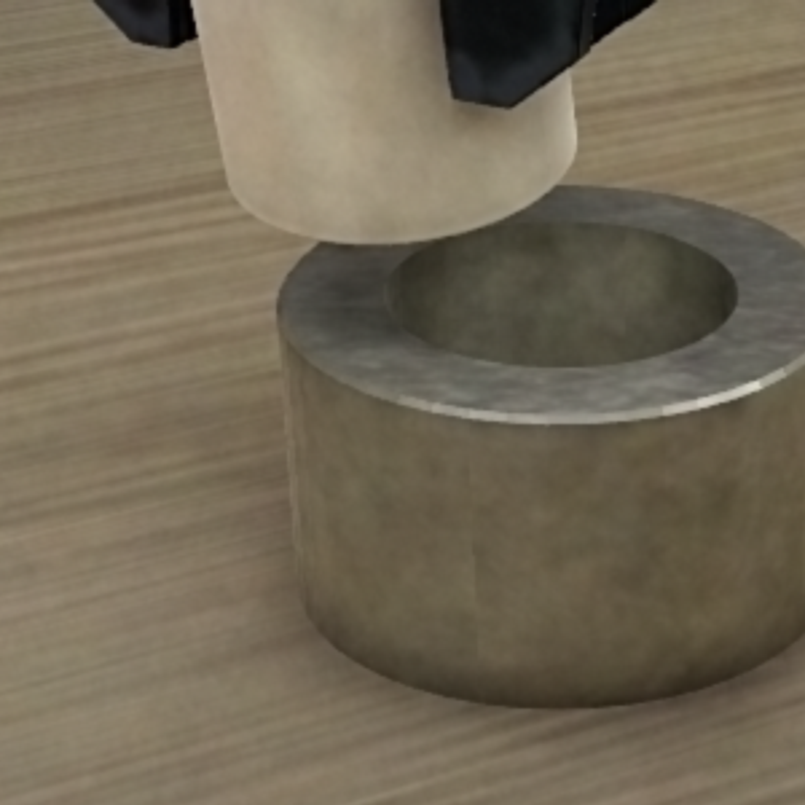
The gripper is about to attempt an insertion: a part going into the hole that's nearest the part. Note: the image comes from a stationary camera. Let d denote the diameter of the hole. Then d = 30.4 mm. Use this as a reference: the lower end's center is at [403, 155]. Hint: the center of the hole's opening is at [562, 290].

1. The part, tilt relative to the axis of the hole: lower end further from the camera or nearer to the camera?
further

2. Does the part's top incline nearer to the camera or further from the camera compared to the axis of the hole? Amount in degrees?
nearer, 7°
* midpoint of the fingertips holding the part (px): [388, 20]
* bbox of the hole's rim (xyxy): [383, 221, 737, 367]
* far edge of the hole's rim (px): [556, 221]
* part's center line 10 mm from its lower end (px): [386, 47]
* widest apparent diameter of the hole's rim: 354 px
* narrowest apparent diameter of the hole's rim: 146 px
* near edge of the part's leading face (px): [404, 245]
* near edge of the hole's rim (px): [569, 367]
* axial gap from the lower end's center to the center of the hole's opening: 12.4 mm
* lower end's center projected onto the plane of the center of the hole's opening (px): [410, 292]
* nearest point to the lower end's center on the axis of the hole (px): [559, 155]
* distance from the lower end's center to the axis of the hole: 13.0 mm
